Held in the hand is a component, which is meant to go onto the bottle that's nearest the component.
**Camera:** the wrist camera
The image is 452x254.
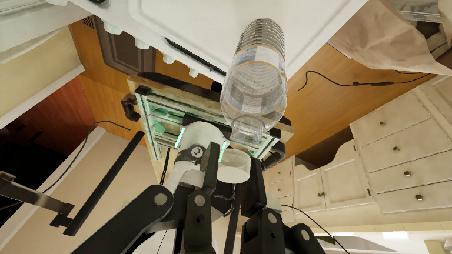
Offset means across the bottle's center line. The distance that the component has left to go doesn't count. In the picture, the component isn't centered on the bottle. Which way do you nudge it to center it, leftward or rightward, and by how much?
Rightward, 7.8 mm
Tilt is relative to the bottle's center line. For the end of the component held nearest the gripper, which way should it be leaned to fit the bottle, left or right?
left
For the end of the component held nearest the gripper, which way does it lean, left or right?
right
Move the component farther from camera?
No
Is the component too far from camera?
Yes
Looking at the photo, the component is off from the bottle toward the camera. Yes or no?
No
